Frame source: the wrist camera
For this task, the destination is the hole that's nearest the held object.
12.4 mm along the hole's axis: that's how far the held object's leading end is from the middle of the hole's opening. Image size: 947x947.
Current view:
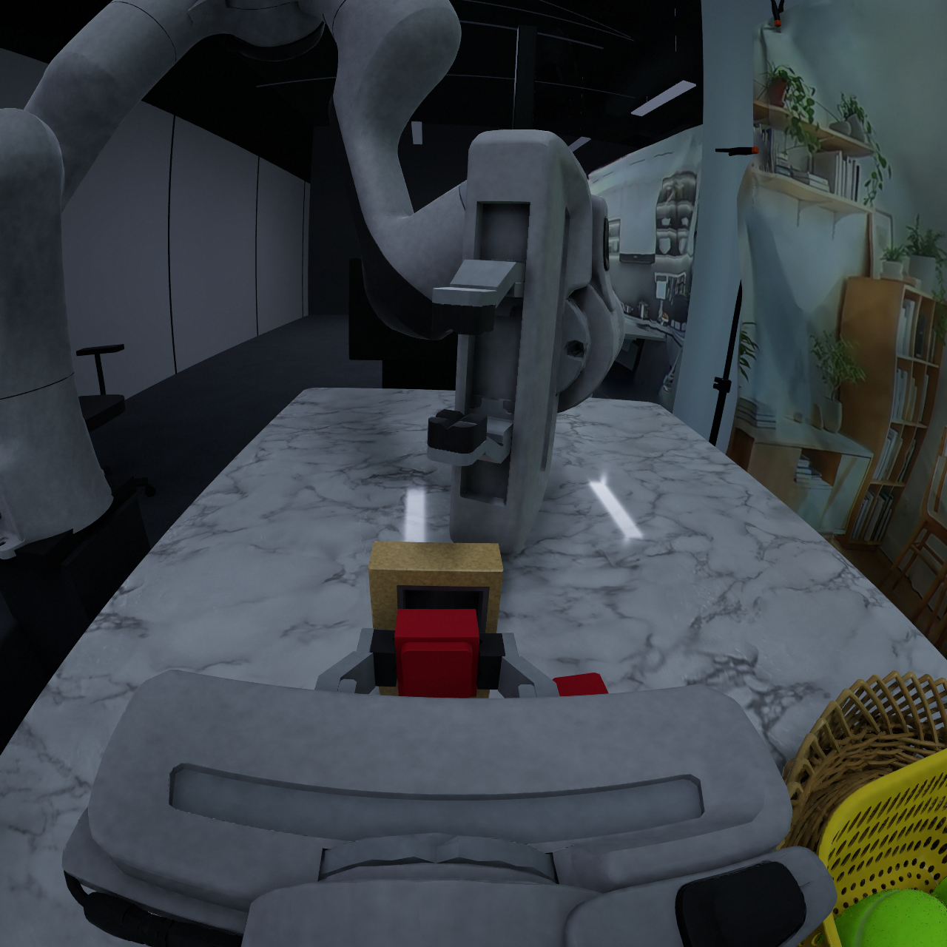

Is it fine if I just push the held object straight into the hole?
No. Tilt the held object's back end 6 degrees to the far side, pivoting on its leading end. Move the held object 2 mm right. Then slide it straight in.
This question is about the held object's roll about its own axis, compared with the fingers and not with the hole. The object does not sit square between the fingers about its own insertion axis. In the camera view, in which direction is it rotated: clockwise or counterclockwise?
Counterclockwise
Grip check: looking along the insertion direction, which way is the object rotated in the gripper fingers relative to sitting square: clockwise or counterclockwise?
Counterclockwise
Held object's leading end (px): (437, 639)
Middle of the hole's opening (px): (442, 620)
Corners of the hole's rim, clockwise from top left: (402, 589), (483, 591), (478, 648), (404, 647)
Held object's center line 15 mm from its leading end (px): (437, 662)
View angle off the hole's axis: 41 degrees
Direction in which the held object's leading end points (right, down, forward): [-0.07, -0.31, 0.95]
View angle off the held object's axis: 37 degrees
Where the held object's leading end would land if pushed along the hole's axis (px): (436, 620)
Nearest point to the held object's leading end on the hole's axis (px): (442, 640)
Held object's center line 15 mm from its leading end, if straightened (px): (437, 665)
